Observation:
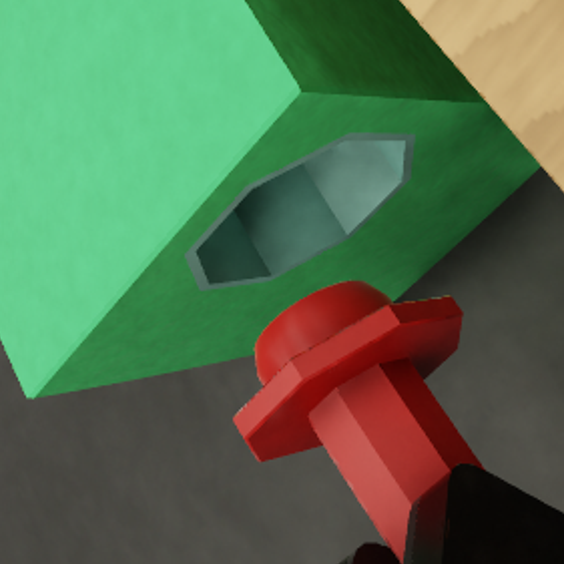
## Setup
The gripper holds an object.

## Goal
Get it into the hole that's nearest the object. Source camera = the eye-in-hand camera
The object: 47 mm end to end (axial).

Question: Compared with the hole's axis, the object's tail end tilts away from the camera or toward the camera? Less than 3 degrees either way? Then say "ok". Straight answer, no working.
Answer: Toward
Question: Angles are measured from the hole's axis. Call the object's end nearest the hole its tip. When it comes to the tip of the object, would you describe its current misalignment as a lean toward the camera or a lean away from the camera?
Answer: Away
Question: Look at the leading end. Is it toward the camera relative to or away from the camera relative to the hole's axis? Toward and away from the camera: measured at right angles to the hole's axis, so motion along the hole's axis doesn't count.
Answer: Toward
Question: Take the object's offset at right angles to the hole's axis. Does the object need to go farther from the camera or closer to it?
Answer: Farther from the camera, by 6.3 mm.
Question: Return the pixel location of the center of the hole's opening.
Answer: (305, 214)
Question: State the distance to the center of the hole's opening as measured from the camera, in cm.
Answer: 13.2 cm
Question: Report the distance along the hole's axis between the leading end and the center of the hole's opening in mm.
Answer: 14.2 mm
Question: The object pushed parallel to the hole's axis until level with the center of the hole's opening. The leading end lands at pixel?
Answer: (254, 223)
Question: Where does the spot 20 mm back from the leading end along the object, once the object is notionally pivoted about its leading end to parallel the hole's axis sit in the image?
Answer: (402, 462)
